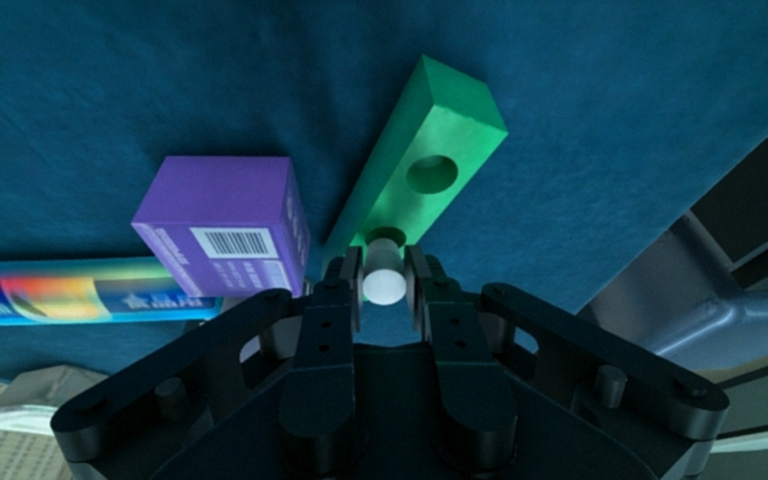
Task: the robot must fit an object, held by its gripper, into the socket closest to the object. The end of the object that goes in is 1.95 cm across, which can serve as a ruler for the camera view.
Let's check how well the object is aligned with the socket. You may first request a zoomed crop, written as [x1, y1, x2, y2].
[340, 200, 480, 340]
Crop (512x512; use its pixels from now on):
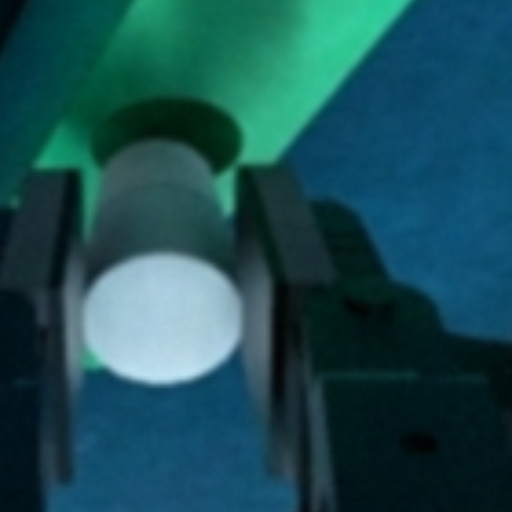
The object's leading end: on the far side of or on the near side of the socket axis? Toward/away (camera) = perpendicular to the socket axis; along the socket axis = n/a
far side
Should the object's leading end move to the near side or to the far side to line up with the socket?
near side
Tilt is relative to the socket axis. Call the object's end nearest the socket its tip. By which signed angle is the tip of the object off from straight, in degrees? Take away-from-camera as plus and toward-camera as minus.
+22°
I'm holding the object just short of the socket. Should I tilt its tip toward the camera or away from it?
Toward the camera.
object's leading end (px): (156, 188)
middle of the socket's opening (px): (166, 146)
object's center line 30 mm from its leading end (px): (162, 321)
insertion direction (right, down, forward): [-0.05, -0.79, 0.61]
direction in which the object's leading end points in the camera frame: [-0.02, -0.51, 0.86]
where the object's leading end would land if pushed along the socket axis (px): (155, 161)
